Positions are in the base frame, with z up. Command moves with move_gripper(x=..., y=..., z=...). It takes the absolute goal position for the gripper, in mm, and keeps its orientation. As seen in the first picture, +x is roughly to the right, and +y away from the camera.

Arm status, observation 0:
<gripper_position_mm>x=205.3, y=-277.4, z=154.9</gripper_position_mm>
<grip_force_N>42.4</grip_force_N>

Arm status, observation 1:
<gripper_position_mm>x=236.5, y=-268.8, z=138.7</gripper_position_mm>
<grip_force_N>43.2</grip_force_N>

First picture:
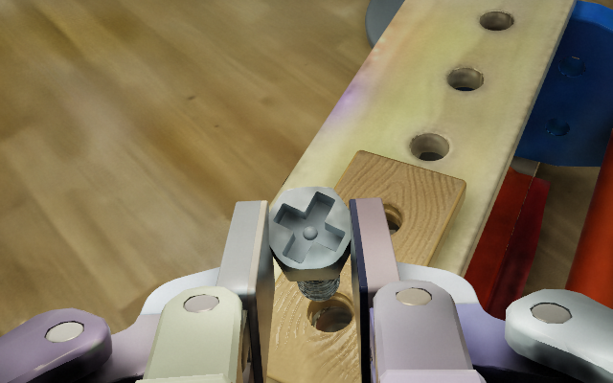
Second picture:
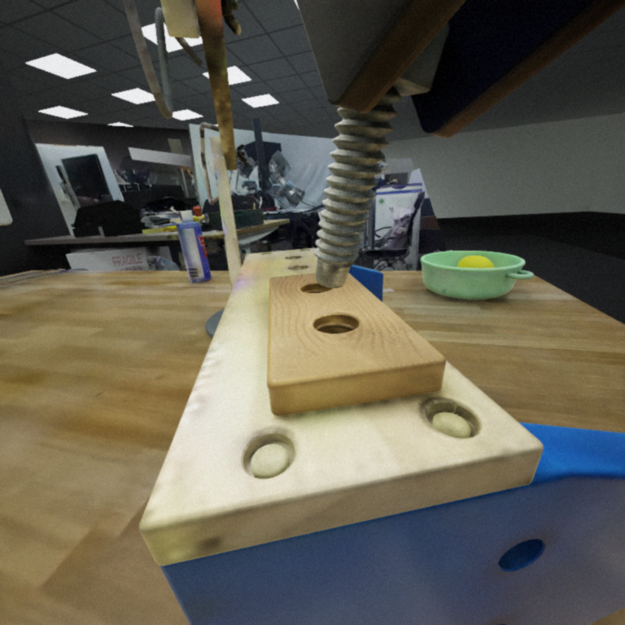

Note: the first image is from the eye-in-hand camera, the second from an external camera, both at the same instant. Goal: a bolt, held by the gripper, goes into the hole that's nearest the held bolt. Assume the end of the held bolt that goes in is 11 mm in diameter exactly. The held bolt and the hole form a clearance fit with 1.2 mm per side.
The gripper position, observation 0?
x=205.3, y=-277.4, z=154.9

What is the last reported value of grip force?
43.2 N

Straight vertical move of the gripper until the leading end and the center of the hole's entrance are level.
move_gripper(x=236.5, y=-268.8, z=125.5)
